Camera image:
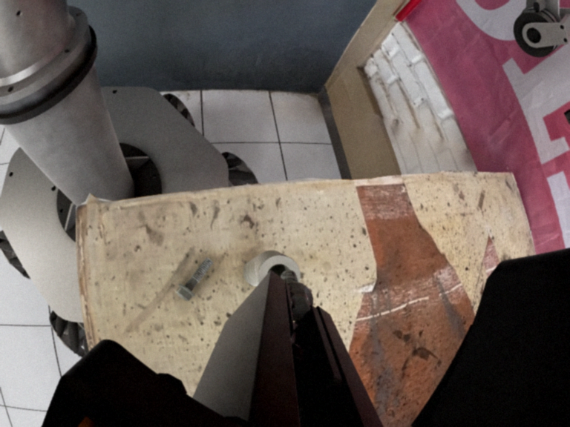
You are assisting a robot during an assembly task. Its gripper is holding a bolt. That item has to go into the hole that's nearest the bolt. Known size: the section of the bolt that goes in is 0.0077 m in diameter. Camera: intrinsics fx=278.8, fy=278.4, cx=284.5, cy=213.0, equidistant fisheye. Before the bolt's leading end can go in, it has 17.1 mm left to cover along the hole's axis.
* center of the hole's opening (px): (279, 276)
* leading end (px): (288, 277)
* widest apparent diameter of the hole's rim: 25 px
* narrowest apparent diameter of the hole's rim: 24 px
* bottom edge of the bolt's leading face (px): (288, 285)
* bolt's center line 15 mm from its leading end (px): (290, 287)
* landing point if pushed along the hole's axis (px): (283, 272)
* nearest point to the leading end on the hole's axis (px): (284, 281)

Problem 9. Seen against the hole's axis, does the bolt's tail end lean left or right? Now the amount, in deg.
6° left

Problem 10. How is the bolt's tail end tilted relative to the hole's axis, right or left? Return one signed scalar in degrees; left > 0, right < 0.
6

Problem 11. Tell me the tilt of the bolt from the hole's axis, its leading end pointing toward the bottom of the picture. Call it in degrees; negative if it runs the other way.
-8

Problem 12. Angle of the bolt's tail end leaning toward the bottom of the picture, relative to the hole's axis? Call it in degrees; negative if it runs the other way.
8

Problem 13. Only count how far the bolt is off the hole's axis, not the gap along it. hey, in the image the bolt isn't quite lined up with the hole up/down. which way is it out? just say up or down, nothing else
up

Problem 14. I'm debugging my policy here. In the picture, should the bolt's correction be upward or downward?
Downward

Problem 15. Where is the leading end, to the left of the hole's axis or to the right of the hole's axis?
right

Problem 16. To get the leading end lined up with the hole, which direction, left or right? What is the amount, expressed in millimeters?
2.1 mm left
